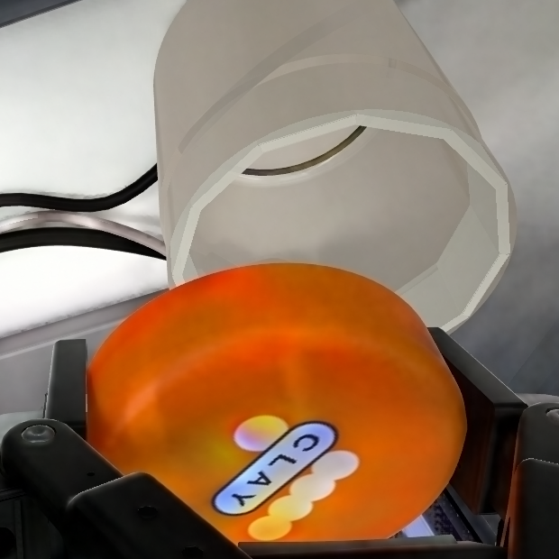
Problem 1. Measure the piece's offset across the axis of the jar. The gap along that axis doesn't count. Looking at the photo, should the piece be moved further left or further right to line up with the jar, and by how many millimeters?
Further right, 22 mm
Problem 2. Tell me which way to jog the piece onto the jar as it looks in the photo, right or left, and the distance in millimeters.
Right, 22 millimeters
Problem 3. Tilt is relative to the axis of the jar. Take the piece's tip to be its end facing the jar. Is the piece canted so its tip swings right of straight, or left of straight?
Left
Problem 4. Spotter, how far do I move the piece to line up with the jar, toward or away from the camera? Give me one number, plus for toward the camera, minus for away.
+19 mm
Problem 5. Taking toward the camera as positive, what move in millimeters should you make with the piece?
19 mm
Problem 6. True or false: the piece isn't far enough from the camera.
False
